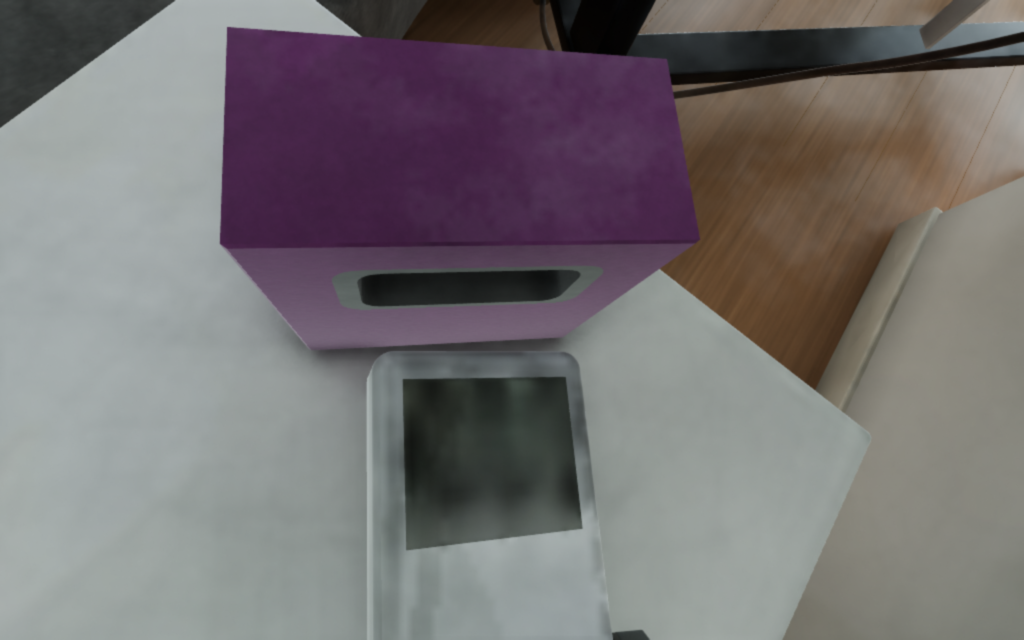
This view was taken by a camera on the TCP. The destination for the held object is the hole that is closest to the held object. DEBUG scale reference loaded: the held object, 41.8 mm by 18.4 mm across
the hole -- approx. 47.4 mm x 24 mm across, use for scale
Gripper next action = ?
Tilt the held object's rear end 4 deg away from the camera, pivoting on its leading end. Roll it 8 deg counterclockwise, as seen from its rear end. Move the held object 6.1 mm away from the camera. Then guide it straight in.
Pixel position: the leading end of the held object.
[473, 357]
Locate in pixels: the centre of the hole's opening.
[469, 289]
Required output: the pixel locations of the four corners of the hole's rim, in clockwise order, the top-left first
[355, 274], [587, 269], [555, 300], [363, 307]
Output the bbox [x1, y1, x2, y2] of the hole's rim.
[355, 269, 587, 307]
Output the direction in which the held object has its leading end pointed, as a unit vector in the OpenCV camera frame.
[-0.08, -0.95, 0.29]
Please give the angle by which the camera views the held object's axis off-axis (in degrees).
77 deg
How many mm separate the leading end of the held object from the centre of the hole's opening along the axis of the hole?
16.6 mm
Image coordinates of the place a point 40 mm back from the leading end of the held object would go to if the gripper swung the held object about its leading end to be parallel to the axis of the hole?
[489, 567]
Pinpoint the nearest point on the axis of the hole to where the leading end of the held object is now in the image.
[475, 362]
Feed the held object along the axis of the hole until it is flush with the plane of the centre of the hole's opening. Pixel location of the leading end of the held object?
[467, 280]
